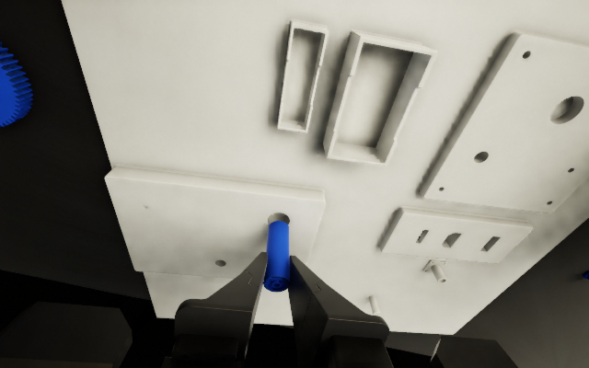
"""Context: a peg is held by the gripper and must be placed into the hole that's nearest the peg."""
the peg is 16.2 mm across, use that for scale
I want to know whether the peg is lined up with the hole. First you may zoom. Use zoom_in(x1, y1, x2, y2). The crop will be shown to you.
zoom_in(200, 180, 330, 310)
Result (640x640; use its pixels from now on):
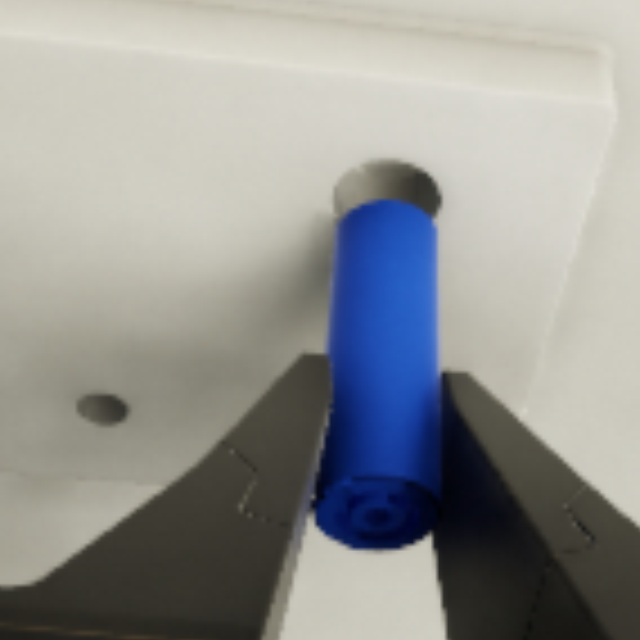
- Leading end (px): (386,235)
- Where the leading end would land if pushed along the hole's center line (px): (386,226)
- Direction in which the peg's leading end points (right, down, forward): [-0.03, -0.58, 0.81]
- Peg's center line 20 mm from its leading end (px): (383,336)
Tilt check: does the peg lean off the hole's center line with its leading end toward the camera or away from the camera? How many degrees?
0.9° away
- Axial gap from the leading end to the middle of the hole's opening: 1.9 mm
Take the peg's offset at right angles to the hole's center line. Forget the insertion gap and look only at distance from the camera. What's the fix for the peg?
Move it toward the camera.
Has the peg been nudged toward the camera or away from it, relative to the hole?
Away from it
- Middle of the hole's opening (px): (386,200)
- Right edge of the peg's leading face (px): (438,237)
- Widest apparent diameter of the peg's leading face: 103 px
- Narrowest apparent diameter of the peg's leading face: 74 px
